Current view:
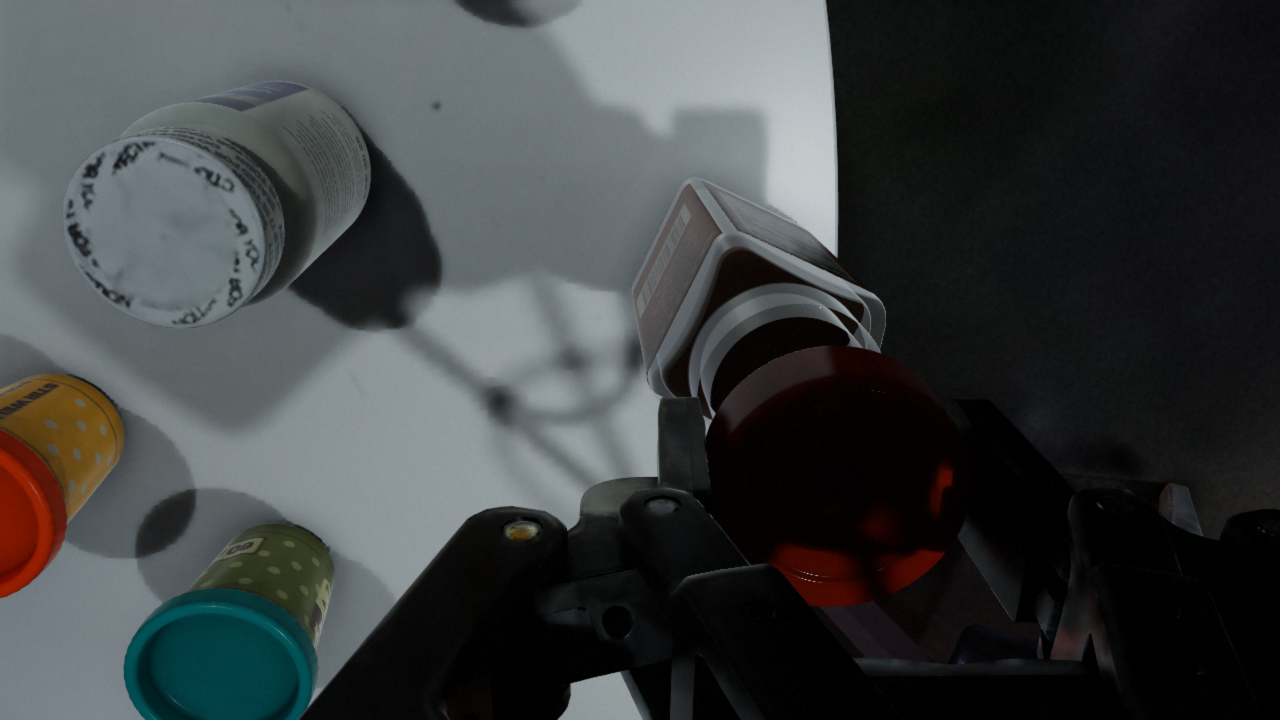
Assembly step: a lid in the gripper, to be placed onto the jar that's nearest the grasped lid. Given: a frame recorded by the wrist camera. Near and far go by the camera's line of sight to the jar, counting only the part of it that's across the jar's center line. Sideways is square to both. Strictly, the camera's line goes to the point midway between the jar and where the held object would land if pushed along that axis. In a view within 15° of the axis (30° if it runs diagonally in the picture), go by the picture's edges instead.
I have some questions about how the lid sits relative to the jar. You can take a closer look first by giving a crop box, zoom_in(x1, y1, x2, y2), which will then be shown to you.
zoom_in(540, 160, 1040, 660)
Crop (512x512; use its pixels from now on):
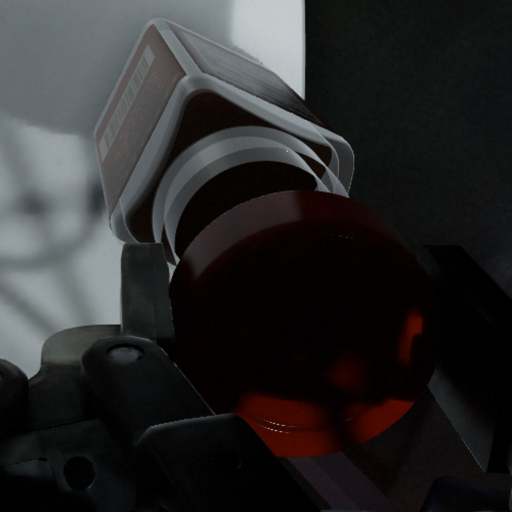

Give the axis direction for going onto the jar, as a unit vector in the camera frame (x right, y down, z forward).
[-0.06, -0.34, 0.94]

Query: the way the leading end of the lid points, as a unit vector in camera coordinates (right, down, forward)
[-0.01, -0.37, 0.93]

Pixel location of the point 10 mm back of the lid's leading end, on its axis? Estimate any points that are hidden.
(303, 336)

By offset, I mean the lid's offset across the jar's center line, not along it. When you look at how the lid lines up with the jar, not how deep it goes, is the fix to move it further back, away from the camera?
No

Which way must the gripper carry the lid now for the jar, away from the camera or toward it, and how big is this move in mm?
Toward the camera, 4.3 mm.

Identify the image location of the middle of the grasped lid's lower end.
(292, 307)

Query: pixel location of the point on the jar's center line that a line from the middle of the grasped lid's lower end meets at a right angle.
(283, 287)

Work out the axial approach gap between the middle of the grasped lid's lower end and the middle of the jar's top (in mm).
20.2

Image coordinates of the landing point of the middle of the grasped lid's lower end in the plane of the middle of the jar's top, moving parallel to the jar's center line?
(266, 261)

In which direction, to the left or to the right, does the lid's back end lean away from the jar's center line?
left

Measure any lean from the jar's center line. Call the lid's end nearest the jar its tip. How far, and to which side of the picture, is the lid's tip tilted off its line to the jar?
3° to the right

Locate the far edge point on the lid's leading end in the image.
(343, 402)

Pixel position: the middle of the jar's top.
(259, 242)
